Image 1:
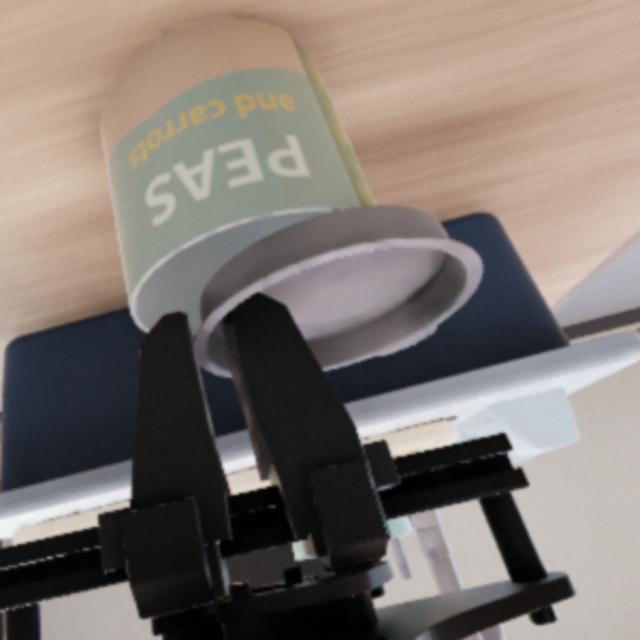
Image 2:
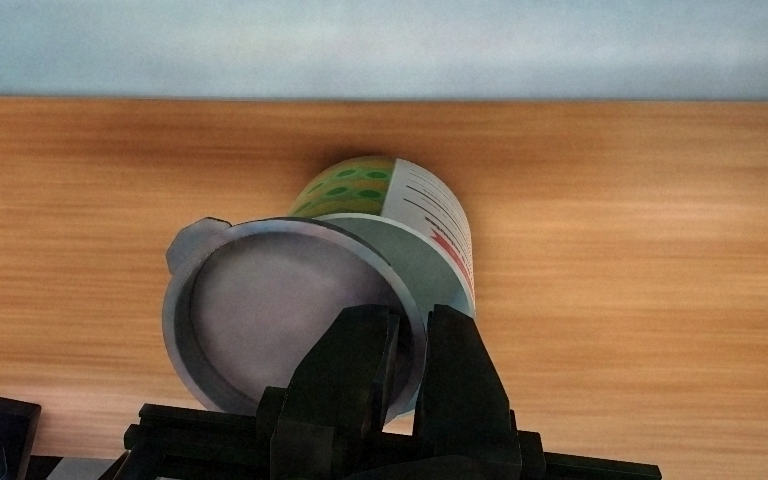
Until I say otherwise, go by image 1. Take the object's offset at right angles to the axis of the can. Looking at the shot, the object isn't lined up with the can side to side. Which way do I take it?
Left
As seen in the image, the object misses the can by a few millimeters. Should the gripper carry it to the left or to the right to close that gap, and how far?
To the left, 14 mm
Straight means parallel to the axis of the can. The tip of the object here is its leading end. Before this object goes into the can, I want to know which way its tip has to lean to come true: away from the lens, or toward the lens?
Toward the lens
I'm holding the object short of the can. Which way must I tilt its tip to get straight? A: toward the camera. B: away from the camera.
A
